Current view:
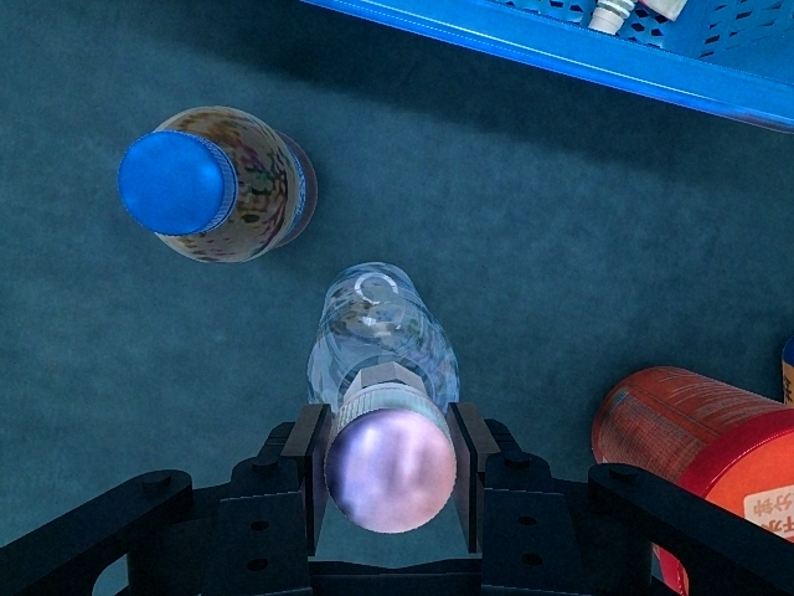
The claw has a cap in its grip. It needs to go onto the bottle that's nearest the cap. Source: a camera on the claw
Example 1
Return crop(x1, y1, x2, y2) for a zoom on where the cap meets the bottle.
crop(280, 330, 510, 560)
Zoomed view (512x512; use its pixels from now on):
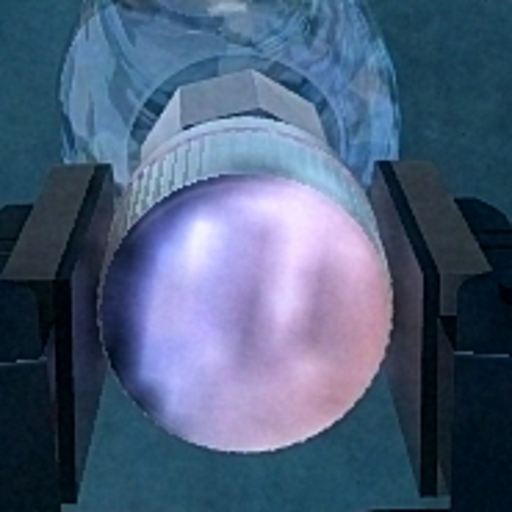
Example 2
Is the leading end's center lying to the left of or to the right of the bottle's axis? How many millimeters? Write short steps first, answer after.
Leading end at (244, 247), bottle at (243, 207)
Gap along the axis ≈ 9.9 mm
Pushed straight on, it lands at (239, 213)
Its miss has a component of 4.1 px left
Scale that way ≈ 7.78 px/mm
Offset = 4.1 / 7.78 = 0.5 mm
So: 0.5 mm left
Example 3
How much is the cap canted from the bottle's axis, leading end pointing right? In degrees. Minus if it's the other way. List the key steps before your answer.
Leading end at (244, 247)
20 mm back along its center line: (245, 315)
If it were straight, that would be at (255, 329)
The difference has a component of 8.1 px left
At about 9.54 px/mm, that's 8.1 / 9.54 = 0.8 mm
Its rear end leans asin(0.8 / 20) = 2° that way, so its leading end points right
So: 2
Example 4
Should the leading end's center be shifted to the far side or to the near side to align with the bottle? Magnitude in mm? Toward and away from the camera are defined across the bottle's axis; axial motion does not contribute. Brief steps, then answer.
Leading end at (244, 247), bottle at (243, 207)
Gap along the axis ≈ 9.9 mm
Pushed straight on, it lands at (239, 213)
Its miss has a component of 5.9 px to the far side
Scale that way ≈ 7.3 px/mm
Offset = 5.9 / 7.3 = 0.8 mm
So: 0.8 mm to the near side
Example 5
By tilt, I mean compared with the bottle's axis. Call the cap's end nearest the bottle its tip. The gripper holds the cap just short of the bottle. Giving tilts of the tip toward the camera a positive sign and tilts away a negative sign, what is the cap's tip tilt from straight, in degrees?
-5°
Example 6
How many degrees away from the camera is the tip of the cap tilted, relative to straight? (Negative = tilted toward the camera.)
5°
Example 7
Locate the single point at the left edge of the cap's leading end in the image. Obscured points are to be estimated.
(111, 265)
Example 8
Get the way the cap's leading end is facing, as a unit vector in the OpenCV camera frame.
[-0.02, -0.10, 0.99]
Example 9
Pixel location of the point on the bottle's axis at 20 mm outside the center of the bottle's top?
(253, 278)
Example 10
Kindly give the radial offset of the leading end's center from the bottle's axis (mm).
1.0
